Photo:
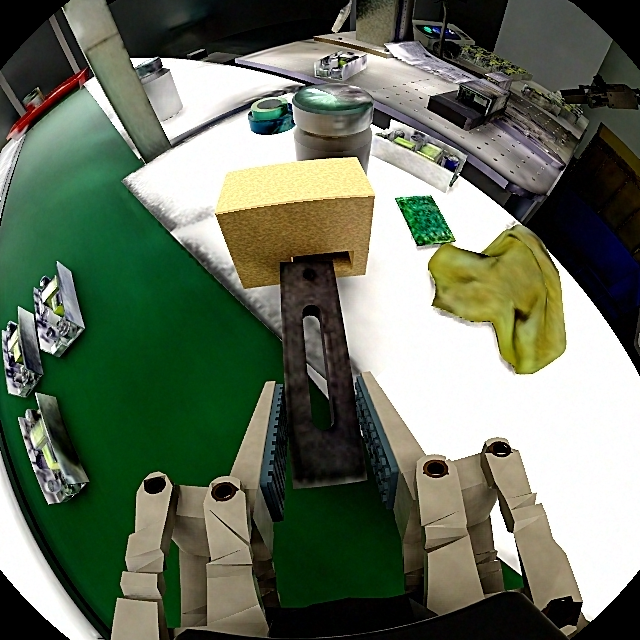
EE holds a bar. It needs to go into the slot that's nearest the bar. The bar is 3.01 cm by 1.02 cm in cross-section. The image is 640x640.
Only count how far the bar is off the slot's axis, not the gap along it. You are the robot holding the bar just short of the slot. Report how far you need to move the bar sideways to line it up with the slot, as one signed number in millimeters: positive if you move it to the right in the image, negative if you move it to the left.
+10.2 mm
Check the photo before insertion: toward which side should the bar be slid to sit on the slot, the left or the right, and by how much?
The right, 10.2 mm
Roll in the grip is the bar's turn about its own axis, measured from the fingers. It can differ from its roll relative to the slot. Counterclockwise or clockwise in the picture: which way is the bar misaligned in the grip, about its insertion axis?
clockwise
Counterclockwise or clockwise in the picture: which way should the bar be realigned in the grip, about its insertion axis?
counterclockwise
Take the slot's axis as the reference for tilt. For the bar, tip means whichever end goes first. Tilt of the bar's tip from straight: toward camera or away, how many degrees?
Toward, 1.8°
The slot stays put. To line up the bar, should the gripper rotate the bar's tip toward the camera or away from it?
Rotate the tip 1.8° away from the camera.
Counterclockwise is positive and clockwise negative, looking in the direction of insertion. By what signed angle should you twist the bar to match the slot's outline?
+6.8°
